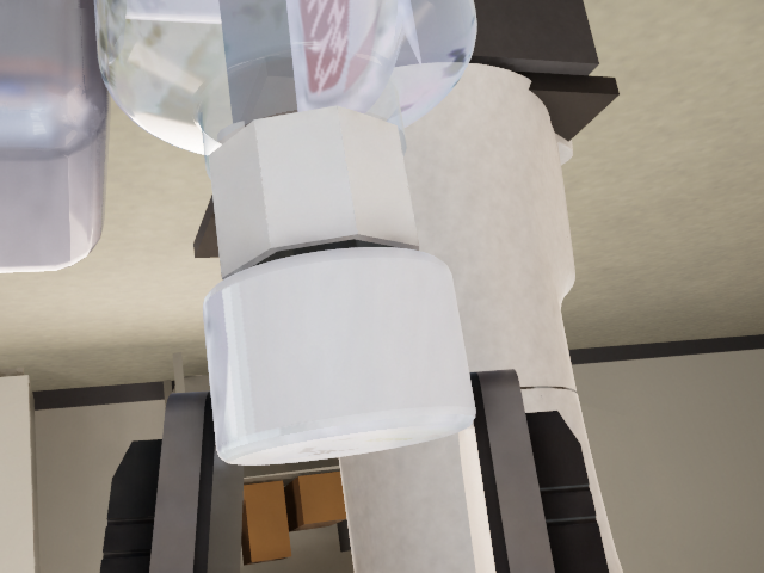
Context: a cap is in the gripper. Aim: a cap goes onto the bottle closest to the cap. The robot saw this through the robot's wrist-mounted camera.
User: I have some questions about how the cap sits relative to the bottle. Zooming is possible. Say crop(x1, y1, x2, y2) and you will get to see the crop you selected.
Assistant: crop(210, 180, 550, 520)
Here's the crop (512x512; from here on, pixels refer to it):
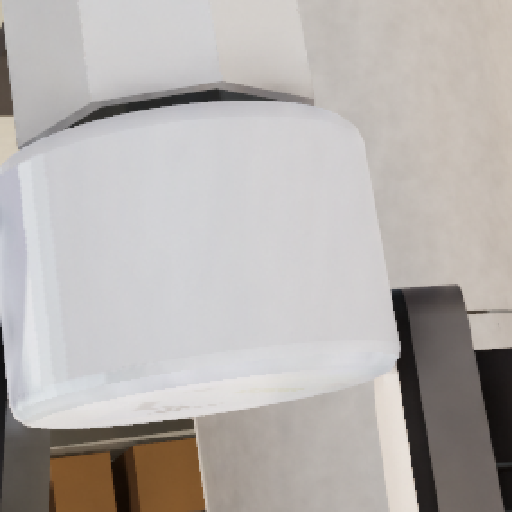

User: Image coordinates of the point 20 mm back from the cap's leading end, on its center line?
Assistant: (207, 382)

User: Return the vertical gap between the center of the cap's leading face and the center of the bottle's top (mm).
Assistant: 1 mm

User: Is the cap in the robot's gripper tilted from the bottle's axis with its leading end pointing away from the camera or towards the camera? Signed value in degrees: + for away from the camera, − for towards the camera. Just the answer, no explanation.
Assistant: -3

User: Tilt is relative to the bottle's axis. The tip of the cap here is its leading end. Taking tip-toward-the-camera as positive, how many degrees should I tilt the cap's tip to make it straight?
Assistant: -3 degrees

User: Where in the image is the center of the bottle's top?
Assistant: (174, 144)

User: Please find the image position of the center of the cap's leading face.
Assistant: (176, 157)

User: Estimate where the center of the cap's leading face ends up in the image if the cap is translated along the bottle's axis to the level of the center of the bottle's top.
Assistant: (174, 143)

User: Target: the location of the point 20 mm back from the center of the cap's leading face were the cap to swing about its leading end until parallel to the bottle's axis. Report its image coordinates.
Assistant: (207, 381)

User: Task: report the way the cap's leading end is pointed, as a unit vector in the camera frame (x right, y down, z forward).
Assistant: [-0.15, -0.95, 0.26]
